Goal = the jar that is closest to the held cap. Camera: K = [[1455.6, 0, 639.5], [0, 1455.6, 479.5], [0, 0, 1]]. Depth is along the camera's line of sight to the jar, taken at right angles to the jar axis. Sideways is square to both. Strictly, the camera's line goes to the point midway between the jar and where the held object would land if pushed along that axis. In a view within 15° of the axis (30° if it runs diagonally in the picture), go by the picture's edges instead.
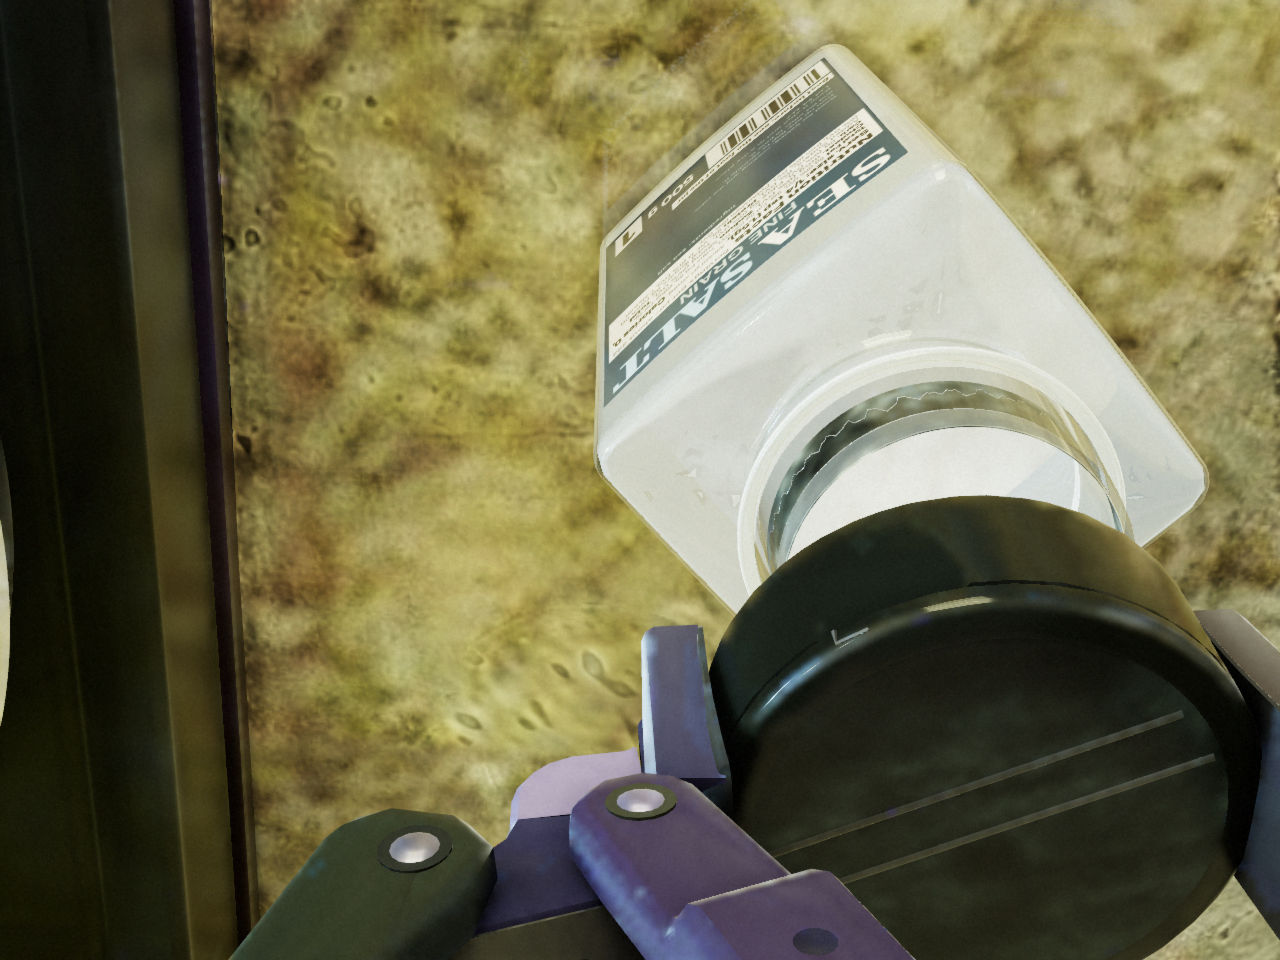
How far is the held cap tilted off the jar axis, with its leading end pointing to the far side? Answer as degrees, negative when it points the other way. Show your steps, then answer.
If it were straight, the held cap would be seen about 35° from end-on
It's seen about 40° from end-on
Its tail end leans 40 - 35 = 5° to the far side, so its leading end points to the near side
Answer: -5

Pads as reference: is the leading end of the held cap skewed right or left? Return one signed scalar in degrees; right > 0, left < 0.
0

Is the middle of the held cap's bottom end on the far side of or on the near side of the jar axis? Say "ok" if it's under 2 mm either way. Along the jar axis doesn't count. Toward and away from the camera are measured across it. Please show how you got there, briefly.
Leading end at [950, 705], jar at [954, 585]
Gap along the axis ≈ 35.4 mm
Pushed straight on, it lands at [894, 557]
Its miss has a component of 48.0 px to the near side
Scale that way ≈ 6.54 px/mm
Offset = 48.0 / 6.54 = 7.3 mm
Answer: near side

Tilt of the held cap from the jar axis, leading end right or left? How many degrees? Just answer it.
right, 3°
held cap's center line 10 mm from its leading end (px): [968, 765]
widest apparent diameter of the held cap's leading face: 504 px
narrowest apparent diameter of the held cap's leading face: 385 px
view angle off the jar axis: 31°
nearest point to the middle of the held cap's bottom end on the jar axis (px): [1022, 736]
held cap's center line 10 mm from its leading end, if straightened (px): [970, 758]
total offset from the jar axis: 9.5 mm
